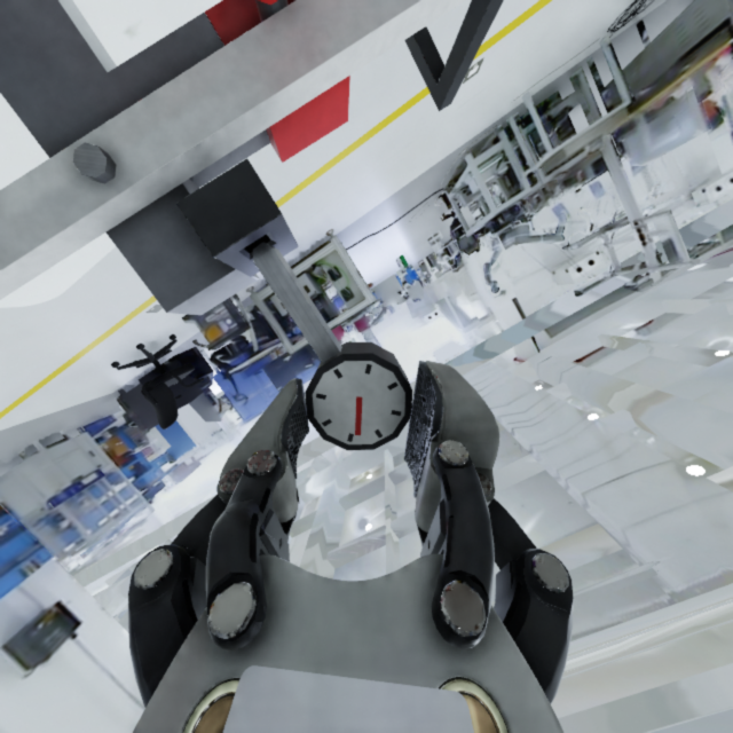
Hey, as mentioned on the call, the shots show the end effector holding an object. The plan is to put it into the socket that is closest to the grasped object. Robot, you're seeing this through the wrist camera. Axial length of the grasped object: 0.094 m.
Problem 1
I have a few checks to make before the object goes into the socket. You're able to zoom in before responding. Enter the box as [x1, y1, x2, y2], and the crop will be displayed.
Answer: [190, 190, 320, 320]
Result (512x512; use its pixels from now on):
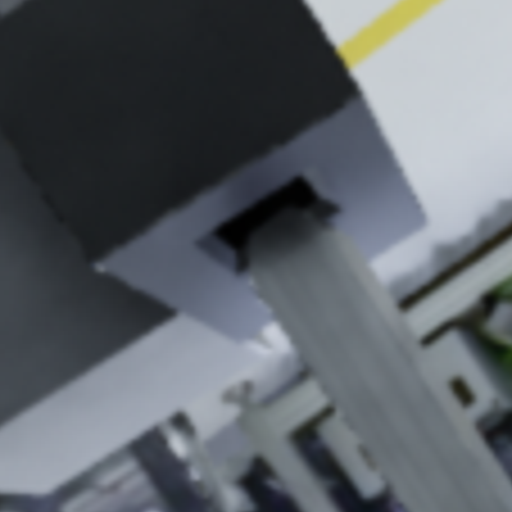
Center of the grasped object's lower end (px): (277, 221)
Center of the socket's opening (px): (272, 224)
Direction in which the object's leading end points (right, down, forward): [-0.52, -0.81, -0.26]
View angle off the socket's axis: 71°
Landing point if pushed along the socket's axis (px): (268, 209)

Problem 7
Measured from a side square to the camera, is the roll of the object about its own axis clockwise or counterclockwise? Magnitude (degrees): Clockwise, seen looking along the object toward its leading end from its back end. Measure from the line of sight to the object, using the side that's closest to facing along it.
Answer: 14° counterclockwise

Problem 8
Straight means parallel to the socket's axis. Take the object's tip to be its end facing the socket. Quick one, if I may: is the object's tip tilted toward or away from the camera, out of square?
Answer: Toward

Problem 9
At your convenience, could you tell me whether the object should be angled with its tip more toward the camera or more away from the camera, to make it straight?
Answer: Away

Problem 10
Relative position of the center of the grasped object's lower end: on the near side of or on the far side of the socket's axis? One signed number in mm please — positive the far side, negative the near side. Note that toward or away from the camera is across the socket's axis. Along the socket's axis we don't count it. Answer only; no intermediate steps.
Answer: -3.7

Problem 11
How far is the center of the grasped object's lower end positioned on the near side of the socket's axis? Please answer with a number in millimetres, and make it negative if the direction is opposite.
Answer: +3.7
